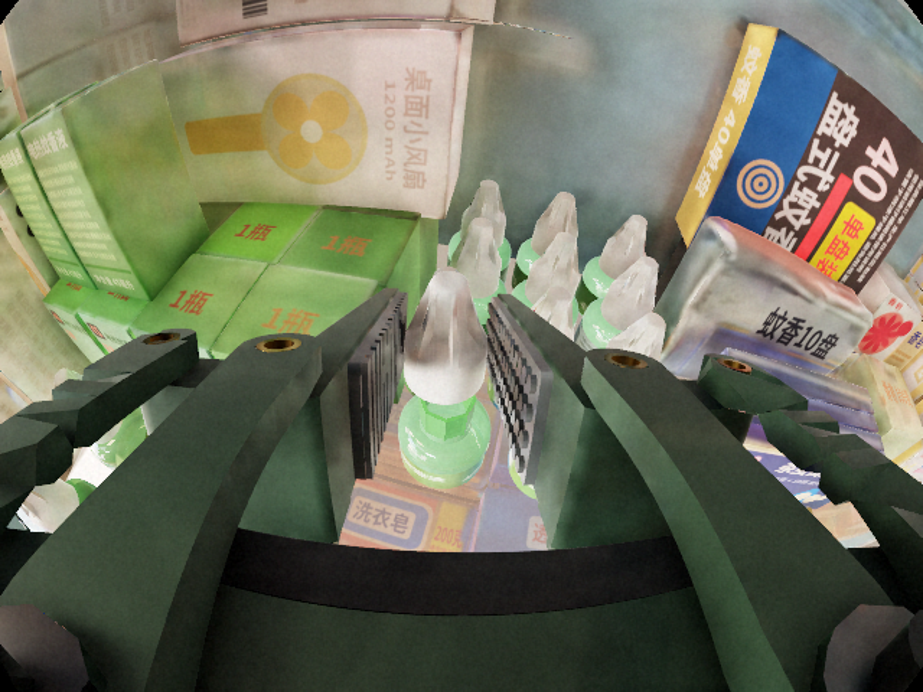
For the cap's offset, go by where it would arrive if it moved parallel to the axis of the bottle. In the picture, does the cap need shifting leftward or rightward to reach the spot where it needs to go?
It needs shifting rightward.
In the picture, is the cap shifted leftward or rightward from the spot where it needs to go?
It's shifted leftward.
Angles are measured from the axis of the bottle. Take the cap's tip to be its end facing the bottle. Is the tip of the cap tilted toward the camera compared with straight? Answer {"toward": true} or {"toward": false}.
{"toward": true}
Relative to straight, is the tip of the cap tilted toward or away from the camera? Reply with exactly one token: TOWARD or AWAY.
TOWARD
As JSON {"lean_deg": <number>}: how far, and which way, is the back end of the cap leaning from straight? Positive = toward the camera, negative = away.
{"lean_deg": -4}
